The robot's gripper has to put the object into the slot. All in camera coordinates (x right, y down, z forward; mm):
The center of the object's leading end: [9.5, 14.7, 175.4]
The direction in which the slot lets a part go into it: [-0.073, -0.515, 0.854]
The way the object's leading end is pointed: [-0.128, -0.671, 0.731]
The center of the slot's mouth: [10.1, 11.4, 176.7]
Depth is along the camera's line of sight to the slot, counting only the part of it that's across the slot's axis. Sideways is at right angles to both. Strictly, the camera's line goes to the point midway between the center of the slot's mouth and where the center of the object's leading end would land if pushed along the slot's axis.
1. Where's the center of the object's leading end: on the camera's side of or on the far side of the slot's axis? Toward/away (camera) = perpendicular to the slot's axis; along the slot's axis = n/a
far side

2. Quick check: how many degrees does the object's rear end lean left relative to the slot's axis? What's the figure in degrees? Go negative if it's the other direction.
-1

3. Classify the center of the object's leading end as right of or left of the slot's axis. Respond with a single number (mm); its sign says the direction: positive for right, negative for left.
-1.1

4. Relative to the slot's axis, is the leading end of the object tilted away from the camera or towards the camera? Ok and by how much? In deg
towards, 12°
